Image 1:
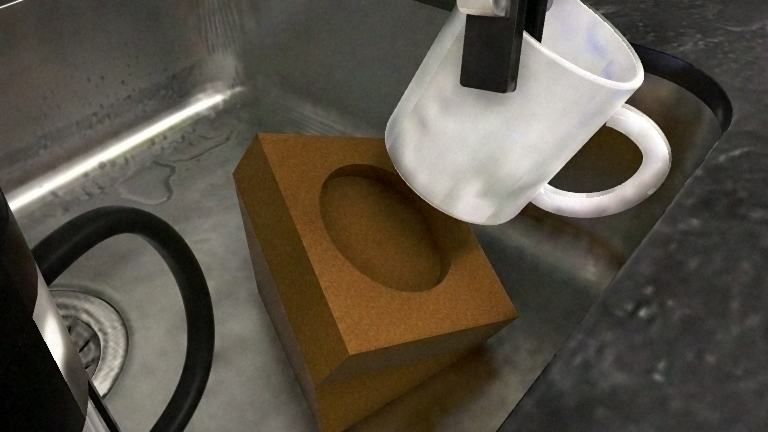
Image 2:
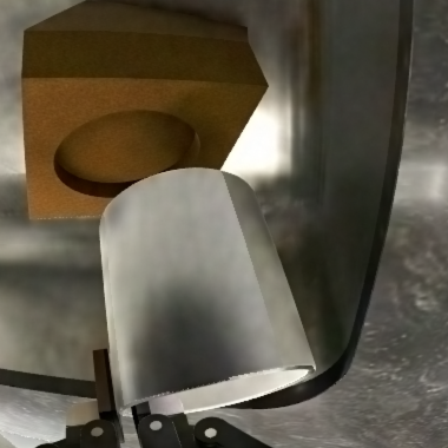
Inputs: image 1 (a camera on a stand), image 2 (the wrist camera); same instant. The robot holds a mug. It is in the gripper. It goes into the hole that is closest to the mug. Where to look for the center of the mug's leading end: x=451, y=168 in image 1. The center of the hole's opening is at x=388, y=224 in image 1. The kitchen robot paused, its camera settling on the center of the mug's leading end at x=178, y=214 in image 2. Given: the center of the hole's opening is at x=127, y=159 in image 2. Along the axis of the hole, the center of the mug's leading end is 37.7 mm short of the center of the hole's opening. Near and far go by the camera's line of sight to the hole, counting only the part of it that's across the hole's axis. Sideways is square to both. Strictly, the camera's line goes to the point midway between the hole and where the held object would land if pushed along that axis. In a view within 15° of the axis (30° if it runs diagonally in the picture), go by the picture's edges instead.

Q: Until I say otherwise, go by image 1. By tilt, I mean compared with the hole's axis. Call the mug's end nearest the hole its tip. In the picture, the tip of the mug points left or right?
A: right
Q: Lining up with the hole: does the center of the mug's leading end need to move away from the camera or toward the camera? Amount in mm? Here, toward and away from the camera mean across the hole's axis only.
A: Toward, 19.2 mm
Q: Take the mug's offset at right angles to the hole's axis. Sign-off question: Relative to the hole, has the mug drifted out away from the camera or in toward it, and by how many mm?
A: Out away from the camera, 19.2 mm
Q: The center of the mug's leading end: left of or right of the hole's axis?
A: Right
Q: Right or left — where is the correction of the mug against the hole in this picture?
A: Left
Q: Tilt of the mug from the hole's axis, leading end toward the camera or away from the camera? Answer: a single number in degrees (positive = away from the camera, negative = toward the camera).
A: -1
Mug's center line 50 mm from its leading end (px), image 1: x=509, y=91
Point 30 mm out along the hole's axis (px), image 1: x=421, y=189
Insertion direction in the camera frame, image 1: [-0.51, 0.57, 0.64]
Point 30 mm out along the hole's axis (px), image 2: x=136, y=208
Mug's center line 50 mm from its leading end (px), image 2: x=199, y=310
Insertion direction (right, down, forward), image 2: [-0.18, -0.88, 0.44]
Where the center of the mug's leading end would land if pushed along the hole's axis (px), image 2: x=164, y=151
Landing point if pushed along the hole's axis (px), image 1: x=410, y=212
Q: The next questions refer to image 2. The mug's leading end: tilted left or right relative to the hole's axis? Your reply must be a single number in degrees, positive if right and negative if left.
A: 0
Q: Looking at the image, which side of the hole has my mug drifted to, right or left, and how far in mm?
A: Right, 19.6 mm
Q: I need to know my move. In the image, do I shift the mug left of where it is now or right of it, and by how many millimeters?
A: Left of it, 19.6 mm
